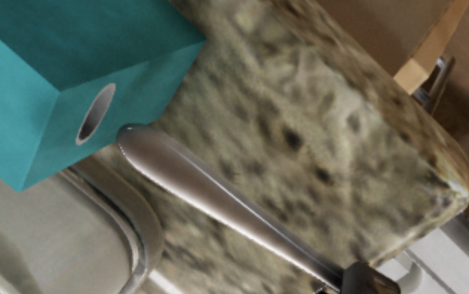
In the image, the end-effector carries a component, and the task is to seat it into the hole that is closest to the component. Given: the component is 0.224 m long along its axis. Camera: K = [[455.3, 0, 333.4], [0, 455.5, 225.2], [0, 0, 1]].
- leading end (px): [118, 129]
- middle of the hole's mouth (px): [95, 115]
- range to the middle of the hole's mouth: 15.0 cm
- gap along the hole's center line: 4.8 mm
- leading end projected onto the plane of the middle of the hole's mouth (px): [105, 118]

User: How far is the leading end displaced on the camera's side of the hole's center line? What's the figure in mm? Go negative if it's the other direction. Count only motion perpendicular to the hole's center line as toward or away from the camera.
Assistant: -7.7

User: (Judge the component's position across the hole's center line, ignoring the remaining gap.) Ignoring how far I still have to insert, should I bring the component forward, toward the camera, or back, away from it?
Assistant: I should bring it forward.

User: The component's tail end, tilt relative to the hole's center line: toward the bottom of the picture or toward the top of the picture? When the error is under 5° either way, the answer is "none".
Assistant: up

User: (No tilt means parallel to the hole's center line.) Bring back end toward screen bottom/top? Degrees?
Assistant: Toward screen bottom, 8°

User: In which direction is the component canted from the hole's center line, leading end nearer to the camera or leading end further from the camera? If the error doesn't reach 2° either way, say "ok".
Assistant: nearer

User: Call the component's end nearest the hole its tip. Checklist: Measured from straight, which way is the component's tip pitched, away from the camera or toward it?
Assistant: The tip is pitched 9° toward the camera.
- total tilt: 12°
